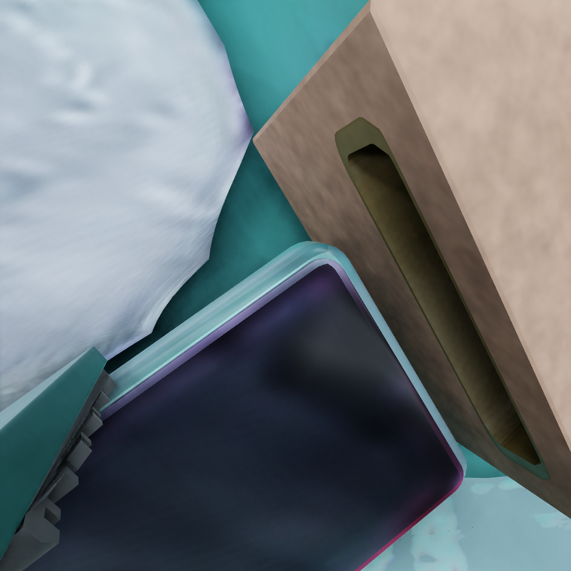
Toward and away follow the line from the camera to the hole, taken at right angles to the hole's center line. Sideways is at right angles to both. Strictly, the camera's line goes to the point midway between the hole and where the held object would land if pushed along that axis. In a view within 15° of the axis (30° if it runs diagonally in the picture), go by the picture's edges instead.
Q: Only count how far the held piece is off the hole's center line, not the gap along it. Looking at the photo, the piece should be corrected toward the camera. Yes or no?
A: Yes
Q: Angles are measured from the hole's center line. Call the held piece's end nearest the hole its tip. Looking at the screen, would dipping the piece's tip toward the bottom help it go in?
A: No
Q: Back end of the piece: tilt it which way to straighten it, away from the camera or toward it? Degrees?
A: Toward the camera, 5°
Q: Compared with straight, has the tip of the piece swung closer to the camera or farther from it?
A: closer
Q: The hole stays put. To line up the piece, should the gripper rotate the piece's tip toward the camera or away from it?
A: Rotate the tip 5° away from the camera.
